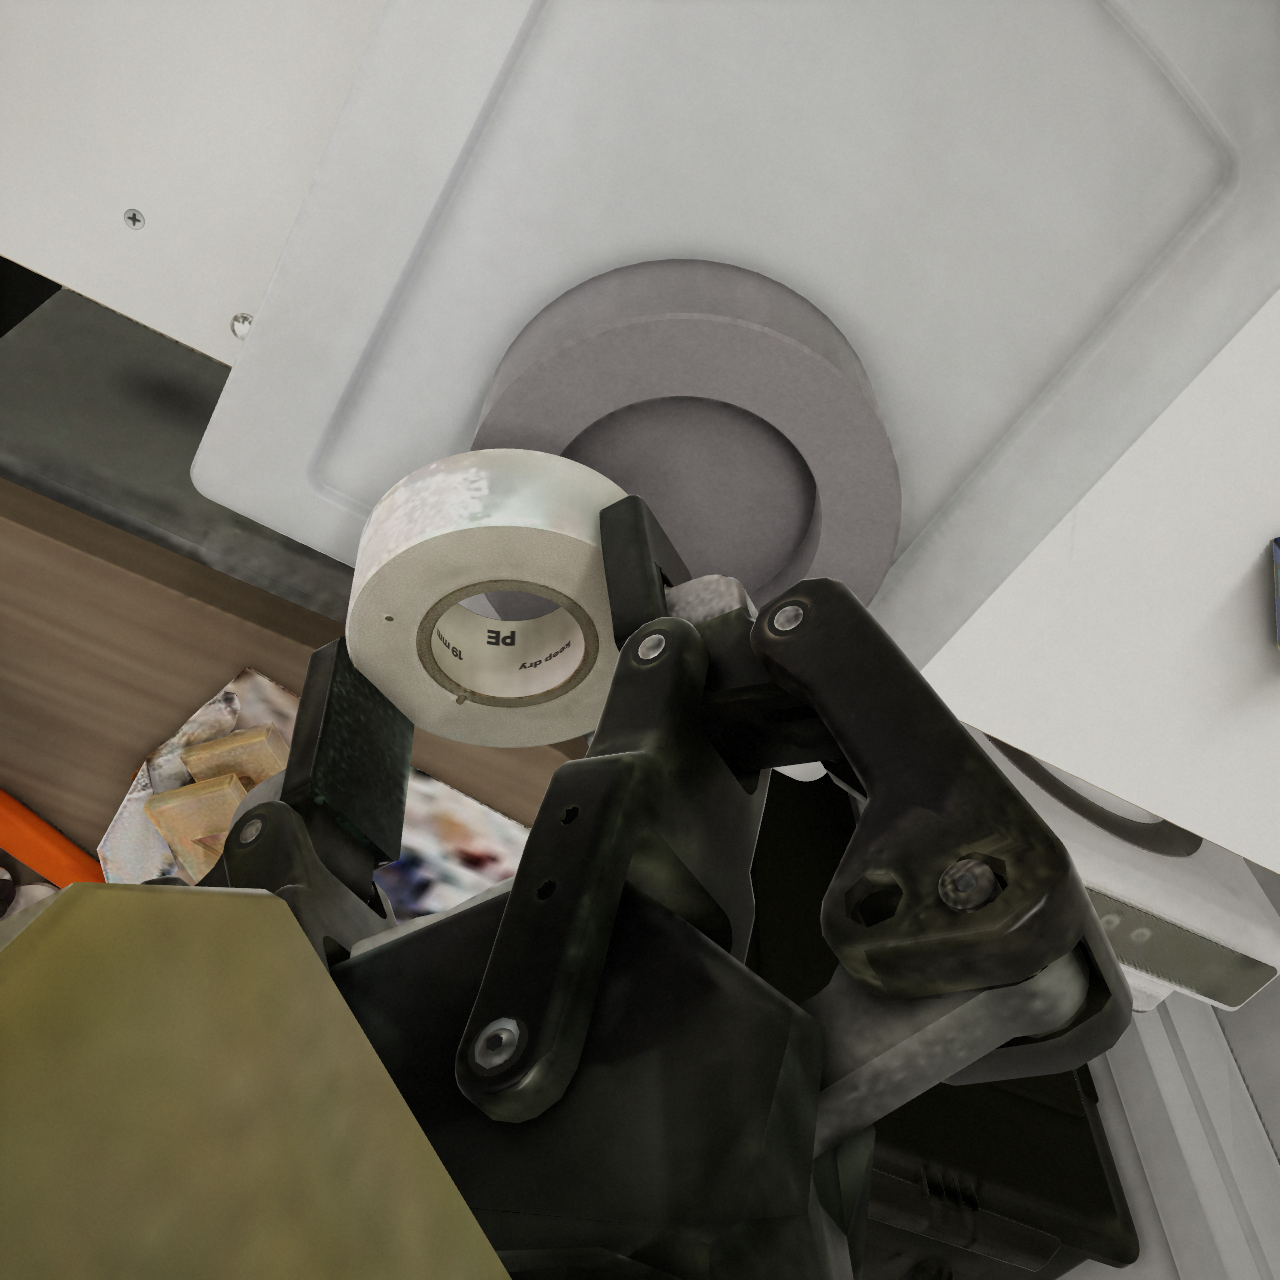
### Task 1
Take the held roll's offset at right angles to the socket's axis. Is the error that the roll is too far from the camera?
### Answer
No
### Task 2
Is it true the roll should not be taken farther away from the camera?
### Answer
No
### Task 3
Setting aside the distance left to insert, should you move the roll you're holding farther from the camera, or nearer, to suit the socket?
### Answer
Farther
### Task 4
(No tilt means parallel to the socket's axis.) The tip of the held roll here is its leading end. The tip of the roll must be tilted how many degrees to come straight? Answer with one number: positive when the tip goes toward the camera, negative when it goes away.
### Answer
-9.1°
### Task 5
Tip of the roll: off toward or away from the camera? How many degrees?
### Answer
Toward, 9.1°
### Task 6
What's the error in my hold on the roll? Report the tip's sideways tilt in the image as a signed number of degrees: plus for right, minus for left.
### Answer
-5.3°
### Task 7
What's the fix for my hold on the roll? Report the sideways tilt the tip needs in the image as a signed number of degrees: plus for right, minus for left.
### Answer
5.3°
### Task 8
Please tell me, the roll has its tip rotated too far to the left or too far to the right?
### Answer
Too far to the left.
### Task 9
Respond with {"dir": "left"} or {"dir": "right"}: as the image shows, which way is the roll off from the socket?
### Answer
{"dir": "left"}
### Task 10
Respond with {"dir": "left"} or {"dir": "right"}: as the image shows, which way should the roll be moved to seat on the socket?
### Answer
{"dir": "right"}
